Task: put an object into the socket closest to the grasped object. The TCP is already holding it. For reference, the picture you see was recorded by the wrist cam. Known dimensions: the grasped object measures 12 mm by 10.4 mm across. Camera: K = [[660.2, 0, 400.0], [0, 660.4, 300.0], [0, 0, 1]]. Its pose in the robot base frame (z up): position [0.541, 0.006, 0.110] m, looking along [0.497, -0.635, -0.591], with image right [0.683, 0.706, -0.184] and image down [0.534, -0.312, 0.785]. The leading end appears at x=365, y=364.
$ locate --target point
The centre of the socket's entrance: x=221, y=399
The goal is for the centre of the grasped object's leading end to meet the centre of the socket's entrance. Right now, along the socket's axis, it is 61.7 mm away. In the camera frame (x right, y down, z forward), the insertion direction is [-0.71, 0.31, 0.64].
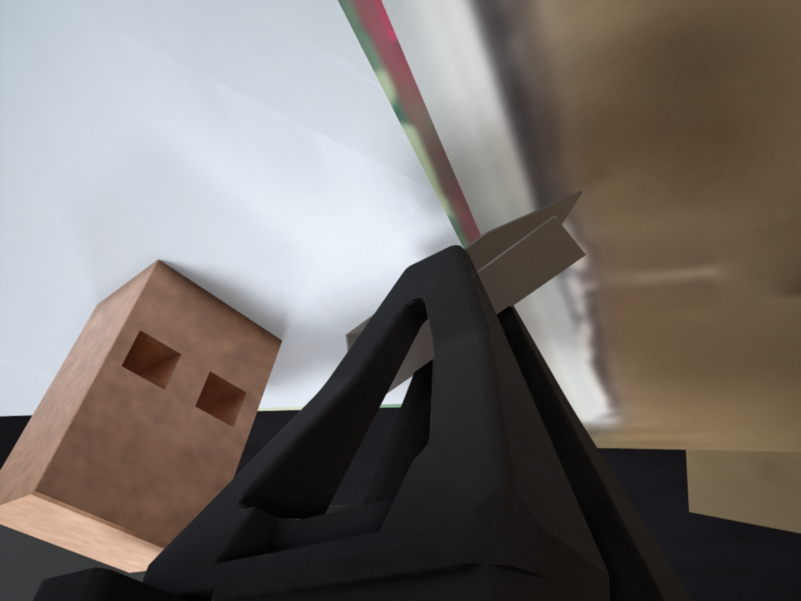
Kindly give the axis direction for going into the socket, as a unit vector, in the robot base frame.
[0.00, -1.00, 0.00]
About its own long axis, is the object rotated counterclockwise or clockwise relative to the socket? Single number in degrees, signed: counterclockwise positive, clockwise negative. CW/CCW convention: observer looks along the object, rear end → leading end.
+1
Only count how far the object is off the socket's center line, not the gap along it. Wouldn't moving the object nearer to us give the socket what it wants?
No
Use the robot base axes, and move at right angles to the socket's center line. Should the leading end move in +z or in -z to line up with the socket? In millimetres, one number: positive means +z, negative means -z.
-6.3
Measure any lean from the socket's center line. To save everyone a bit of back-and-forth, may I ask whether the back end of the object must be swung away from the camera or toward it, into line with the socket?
Toward
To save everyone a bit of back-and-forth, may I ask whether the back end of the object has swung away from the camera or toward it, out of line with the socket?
Away
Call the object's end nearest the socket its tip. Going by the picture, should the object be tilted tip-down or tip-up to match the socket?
tip-up
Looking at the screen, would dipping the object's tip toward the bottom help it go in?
No
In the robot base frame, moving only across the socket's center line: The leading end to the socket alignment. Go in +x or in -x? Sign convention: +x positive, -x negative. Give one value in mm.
-0.8
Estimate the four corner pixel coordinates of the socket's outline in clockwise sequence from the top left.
x=210, y=371, x=246, y=392, x=233, y=427, x=195, y=406
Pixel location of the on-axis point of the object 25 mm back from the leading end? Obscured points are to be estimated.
x=455, y=300
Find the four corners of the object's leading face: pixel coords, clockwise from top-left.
x=345, y=334, x=380, y=362, x=385, y=395, x=348, y=367
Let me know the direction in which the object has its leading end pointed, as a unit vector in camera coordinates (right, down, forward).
[-0.76, 0.56, 0.32]
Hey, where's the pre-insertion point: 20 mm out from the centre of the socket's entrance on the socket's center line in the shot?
x=262, y=382
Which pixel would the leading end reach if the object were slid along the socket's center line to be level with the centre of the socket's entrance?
x=216, y=420
